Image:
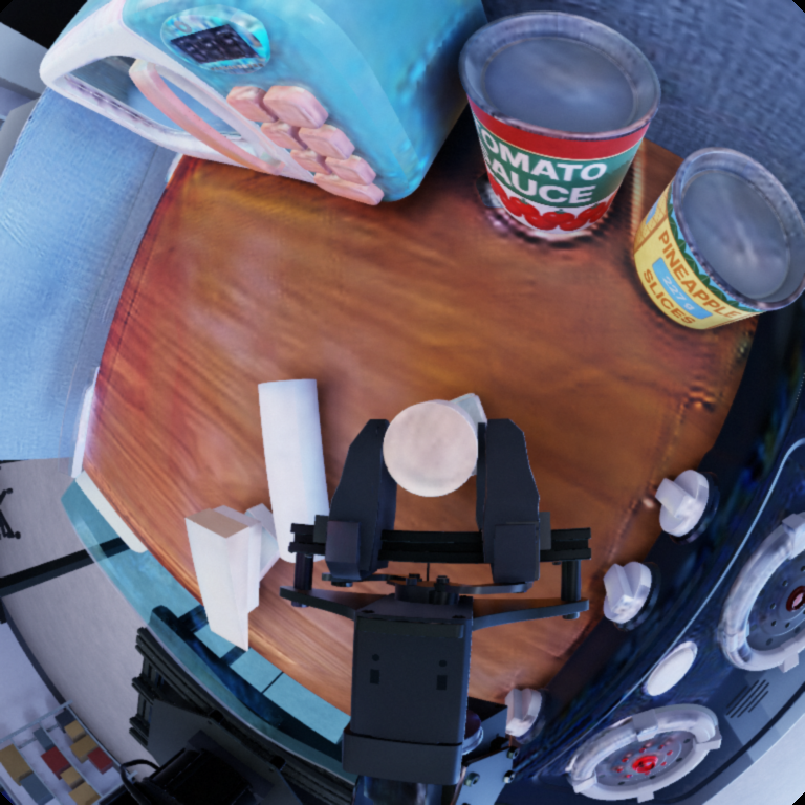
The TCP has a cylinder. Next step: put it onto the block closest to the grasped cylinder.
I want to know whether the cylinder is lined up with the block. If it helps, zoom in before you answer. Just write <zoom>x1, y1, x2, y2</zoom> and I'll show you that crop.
<zoom>340, 340, 540, 540</zoom>
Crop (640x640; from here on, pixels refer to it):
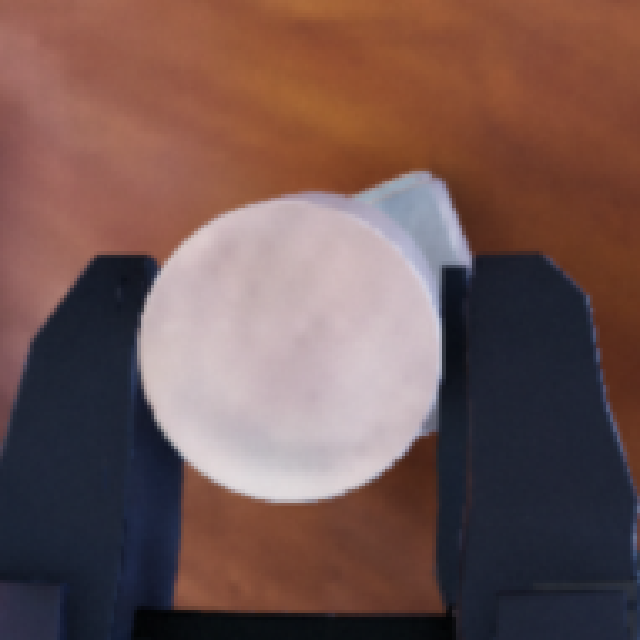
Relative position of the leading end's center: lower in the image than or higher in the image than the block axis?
Higher
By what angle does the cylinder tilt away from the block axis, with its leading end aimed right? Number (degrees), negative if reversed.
-5.8
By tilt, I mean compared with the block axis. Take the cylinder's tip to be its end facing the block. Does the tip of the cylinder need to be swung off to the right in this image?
Yes.
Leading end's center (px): (315, 316)
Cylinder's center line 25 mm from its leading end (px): (292, 348)
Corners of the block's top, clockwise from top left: (198, 266), (429, 175), (516, 403), (282, 483)
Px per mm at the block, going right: 8.0
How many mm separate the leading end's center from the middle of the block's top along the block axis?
Can't tell exactly when looking along the axis: probably 0 to 10 mm. A side view would settle it.
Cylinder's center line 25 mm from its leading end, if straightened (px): (268, 350)
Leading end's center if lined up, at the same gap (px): (349, 339)
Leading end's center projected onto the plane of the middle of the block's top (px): (321, 312)
